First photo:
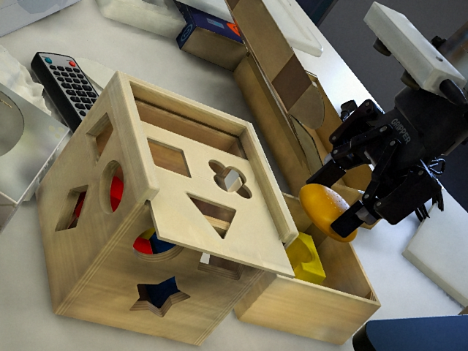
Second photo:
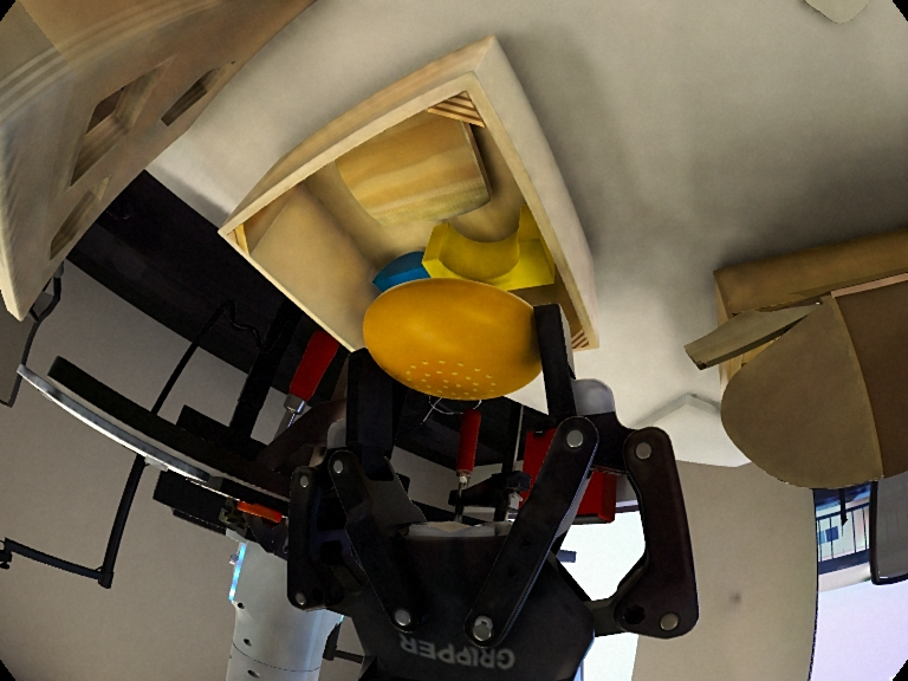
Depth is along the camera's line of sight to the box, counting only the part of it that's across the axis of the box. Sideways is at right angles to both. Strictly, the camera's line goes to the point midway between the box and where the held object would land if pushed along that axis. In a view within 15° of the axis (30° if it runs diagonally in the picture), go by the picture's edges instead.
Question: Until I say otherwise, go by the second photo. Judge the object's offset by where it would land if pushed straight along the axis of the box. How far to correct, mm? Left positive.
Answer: 25 mm
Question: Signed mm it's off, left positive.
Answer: -25 mm
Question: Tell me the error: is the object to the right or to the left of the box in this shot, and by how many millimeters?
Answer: To the right, 25 millimeters
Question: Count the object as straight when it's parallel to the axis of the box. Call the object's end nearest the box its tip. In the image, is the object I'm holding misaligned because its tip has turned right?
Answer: No
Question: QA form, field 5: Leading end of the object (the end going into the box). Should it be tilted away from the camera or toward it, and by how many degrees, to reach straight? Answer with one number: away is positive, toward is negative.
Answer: 3.6°
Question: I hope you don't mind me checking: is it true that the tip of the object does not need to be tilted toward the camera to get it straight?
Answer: Yes
